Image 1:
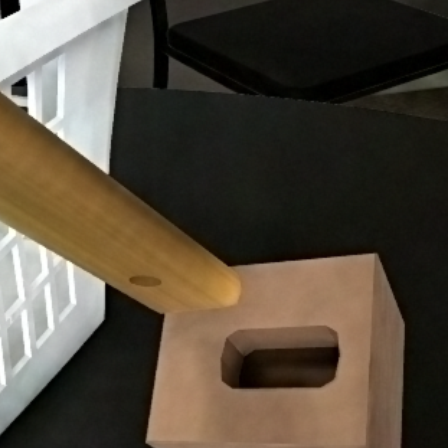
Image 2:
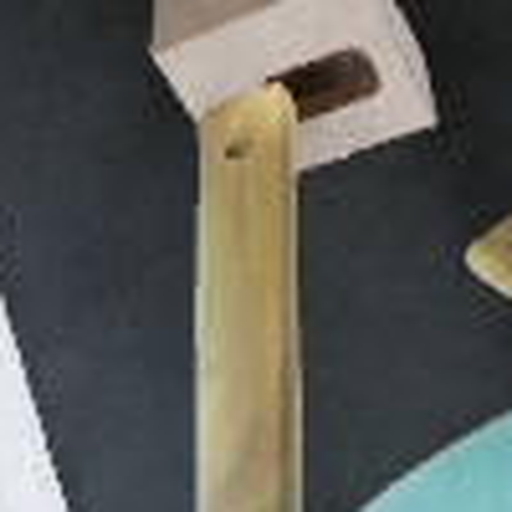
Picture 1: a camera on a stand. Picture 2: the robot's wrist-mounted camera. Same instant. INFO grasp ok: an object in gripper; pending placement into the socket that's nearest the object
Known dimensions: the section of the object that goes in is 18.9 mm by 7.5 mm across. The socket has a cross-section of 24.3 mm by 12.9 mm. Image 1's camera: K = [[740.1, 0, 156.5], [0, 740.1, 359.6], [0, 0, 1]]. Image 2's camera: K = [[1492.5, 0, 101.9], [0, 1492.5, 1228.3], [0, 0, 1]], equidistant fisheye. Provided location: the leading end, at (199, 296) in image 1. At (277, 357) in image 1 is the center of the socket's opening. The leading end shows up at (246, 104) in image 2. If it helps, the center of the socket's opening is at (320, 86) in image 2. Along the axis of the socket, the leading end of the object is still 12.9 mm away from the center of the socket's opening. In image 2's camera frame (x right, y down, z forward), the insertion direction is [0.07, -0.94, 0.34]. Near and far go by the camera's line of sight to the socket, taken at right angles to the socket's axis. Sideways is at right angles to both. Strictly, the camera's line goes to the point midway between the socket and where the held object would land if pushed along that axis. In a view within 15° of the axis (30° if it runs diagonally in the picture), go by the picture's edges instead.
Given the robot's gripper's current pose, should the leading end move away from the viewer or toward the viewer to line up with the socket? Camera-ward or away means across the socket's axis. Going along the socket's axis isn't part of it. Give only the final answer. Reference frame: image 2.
Away
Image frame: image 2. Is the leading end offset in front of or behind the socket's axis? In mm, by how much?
In front, 2.3 mm
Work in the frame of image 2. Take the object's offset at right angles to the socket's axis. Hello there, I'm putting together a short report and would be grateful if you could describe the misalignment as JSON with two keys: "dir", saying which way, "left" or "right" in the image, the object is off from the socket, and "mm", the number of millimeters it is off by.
{"dir": "left", "mm": 14.8}
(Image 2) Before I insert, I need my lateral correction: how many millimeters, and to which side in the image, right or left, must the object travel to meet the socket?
14.8 mm, right
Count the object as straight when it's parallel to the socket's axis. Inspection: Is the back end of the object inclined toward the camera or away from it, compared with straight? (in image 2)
The back end is inclined 8° away from the camera.
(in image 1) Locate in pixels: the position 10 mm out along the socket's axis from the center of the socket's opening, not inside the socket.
(262, 337)
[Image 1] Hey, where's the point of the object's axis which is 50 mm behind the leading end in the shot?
(36, 184)
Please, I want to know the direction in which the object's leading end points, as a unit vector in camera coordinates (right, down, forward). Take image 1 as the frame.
[0.50, 0.24, 0.83]
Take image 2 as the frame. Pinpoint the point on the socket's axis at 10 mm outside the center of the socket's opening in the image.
(322, 107)
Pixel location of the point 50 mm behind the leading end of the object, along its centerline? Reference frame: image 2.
(246, 258)
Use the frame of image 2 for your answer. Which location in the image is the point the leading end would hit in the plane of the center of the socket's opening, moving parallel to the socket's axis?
(246, 78)
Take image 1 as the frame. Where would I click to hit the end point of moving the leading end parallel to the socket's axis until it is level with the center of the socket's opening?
(223, 322)
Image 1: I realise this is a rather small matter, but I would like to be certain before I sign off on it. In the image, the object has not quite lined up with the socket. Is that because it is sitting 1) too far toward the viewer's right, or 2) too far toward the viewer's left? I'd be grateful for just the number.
2
